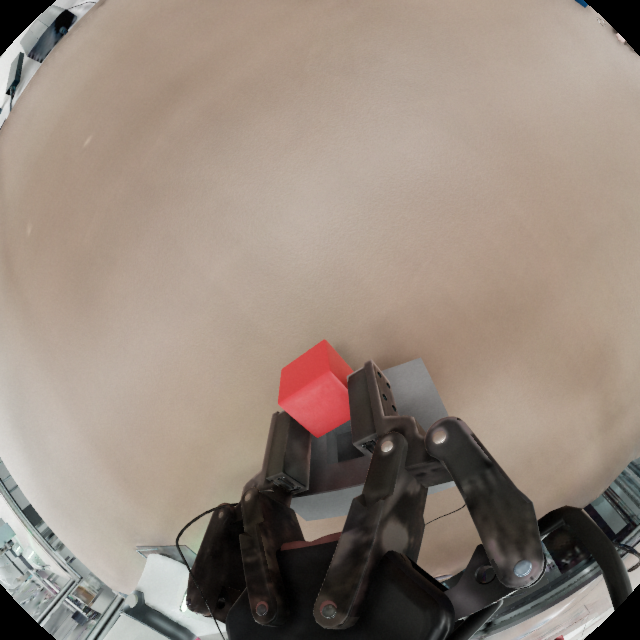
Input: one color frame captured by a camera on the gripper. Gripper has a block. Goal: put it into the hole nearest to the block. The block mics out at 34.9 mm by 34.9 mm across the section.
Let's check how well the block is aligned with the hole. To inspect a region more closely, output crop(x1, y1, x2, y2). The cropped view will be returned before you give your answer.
crop(260, 360, 420, 520)
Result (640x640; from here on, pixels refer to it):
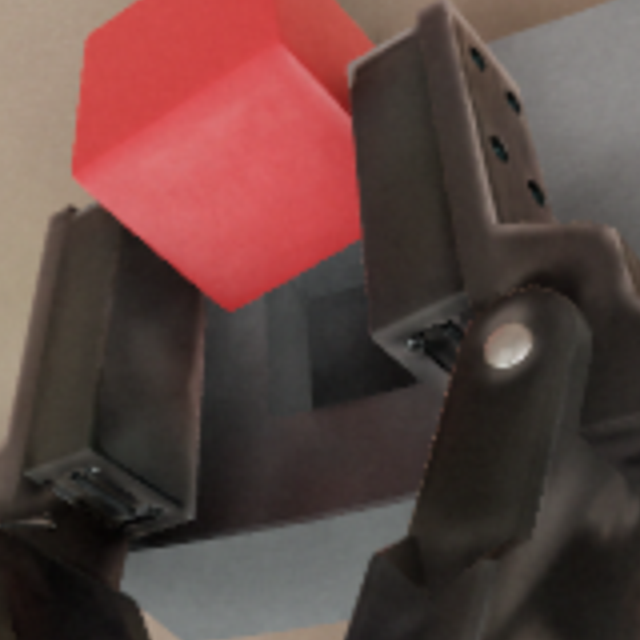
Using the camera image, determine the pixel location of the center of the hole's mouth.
(385, 286)
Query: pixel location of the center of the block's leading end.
(314, 184)
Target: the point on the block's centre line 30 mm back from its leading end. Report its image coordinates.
(190, 59)
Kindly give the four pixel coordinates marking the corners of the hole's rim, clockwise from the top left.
(263, 227), (486, 162), (532, 352), (269, 419)
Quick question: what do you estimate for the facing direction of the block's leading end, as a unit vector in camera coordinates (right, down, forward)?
[0.61, 0.72, 0.34]
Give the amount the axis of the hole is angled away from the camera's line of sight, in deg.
40°
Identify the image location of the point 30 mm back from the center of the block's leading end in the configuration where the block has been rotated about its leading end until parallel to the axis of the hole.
(242, 42)
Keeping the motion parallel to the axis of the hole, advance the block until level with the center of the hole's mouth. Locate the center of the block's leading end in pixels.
(334, 223)
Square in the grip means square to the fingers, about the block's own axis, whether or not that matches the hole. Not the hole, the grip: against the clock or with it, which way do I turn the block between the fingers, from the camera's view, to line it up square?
with
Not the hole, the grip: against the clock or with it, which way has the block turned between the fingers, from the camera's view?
against
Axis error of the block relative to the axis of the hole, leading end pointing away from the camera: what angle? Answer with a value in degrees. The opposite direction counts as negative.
-7
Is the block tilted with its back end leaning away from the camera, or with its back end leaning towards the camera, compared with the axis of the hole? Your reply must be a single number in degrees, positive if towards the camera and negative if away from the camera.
-7
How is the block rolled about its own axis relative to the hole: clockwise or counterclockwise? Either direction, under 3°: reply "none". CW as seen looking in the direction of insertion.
counterclockwise
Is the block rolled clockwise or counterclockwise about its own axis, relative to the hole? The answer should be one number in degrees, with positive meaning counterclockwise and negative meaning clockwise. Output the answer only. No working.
5
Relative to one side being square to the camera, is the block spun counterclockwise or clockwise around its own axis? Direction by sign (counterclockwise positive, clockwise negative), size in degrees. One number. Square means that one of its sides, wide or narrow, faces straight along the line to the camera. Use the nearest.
-22
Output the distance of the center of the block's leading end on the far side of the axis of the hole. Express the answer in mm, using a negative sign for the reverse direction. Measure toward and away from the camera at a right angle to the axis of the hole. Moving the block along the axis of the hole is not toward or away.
16.5
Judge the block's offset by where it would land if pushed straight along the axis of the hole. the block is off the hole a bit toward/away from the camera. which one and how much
away, 16.5 mm
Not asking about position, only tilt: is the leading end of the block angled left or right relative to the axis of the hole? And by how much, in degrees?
right, 15°
